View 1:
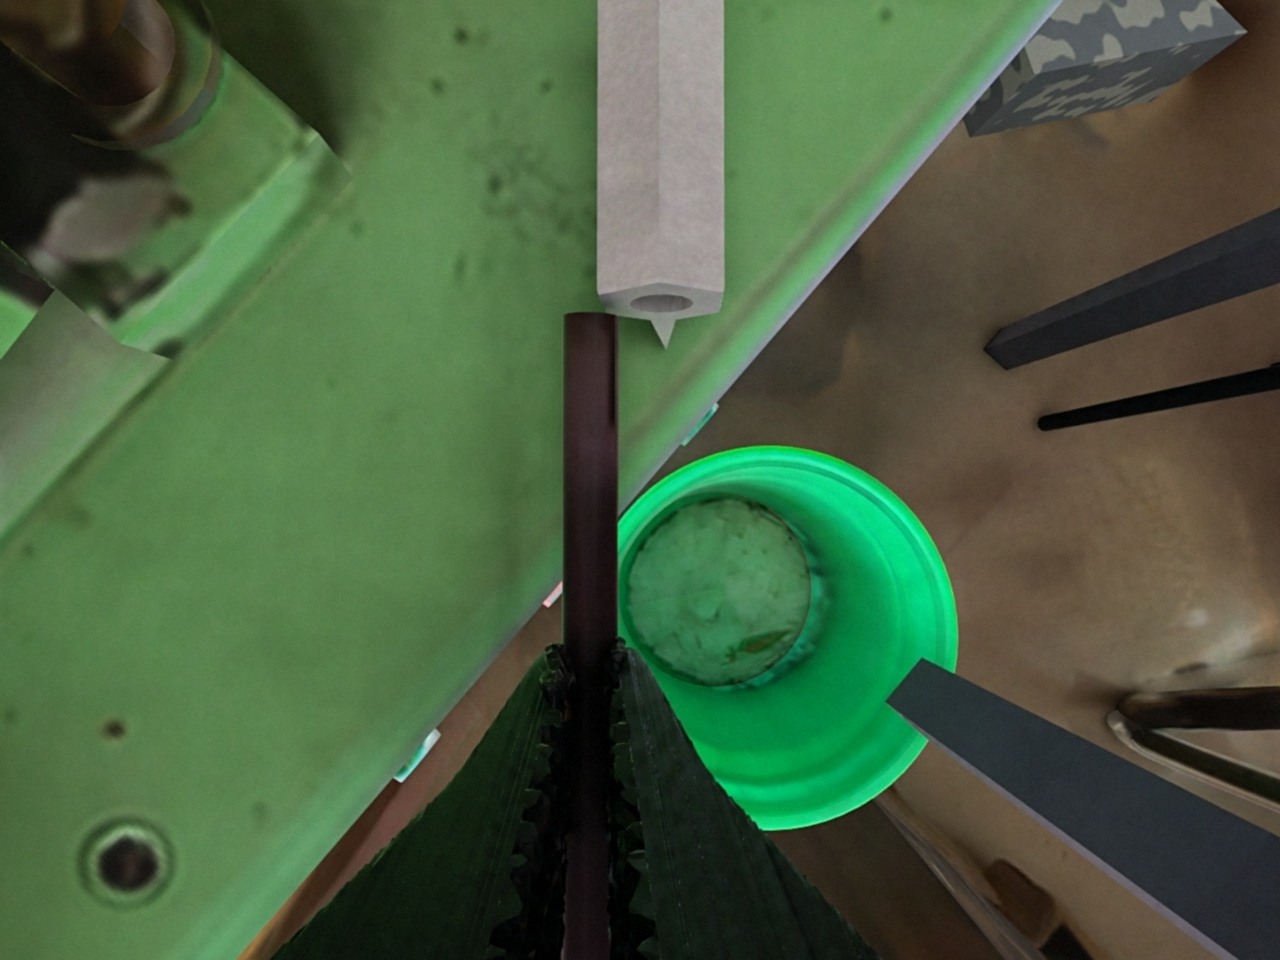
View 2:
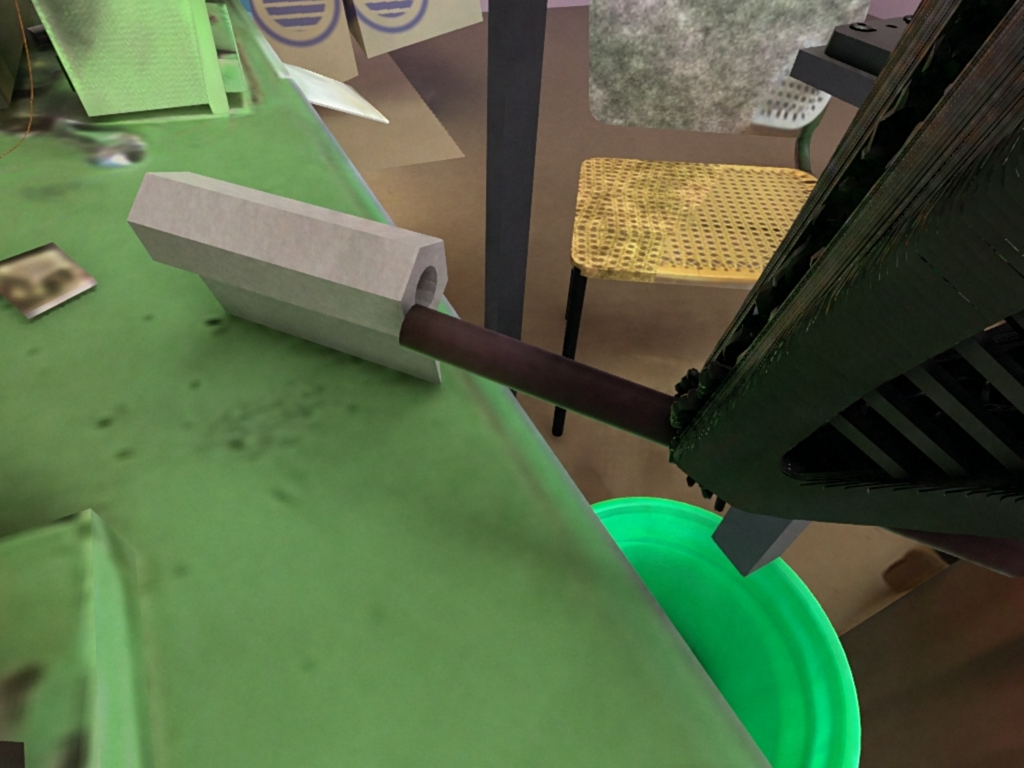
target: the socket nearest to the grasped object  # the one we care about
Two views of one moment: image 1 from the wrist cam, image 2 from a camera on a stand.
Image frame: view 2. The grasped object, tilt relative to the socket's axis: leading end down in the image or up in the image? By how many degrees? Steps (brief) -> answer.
Leading end at (410, 325)
50 mm back along its center line: (710, 436)
If it were straight, that would be at (720, 420)
The difference has a component of 19.9 px down in the image
At about 6.8 px/mm, that's 19.9 / 6.8 = 2.9 mm
Its rear end leans asin(2.9 / 50) = 3° that way, so its leading end points up in the image
Answer: up, 3°
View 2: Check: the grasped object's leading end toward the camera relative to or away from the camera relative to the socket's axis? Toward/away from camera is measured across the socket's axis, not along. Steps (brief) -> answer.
View 2: leading end at (410, 325), socket at (426, 289)
View 1: leading end at (590, 316), socket at (661, 303)
Let g be the gap along the axis, d the offset away from view 2's camera, and s the offset downward in view 2
s ≈ 6.6 mm
In view 2 it looks -1.0 mm out along the axis: 0.92 g + 0.39 d - 0.01 s = -1.0
In view 1 it looks -9.5 mm across the axis (right is positive): 0.66 d - 0.75 s = -9.5
Solving: g = 1.9 mm, d = -6.9 mm
Answer: toward
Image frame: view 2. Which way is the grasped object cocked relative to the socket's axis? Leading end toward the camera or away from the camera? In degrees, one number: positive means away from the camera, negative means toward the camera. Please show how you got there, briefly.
If it were straight, the grasped object would be seen about 67° from end-on
It's seen about 70° from end-on
Its rear end leans 70 - 67 = 3° away from the camera, so its leading end points toward the camera
Answer: -3
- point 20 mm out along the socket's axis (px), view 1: (661, 451)
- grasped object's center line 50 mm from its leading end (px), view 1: (589, 682)
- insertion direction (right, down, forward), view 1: [0.00, -1.00, 0.02]
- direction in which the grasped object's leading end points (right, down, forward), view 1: [0.01, -1.00, -0.06]
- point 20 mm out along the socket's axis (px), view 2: (534, 320)
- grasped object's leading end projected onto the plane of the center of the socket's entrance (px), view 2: (399, 322)
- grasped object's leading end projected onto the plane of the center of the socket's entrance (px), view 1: (590, 302)
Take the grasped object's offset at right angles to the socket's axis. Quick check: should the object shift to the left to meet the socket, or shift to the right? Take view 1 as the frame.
It should shift to the right.
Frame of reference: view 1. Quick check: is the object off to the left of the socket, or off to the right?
It's off to the left.
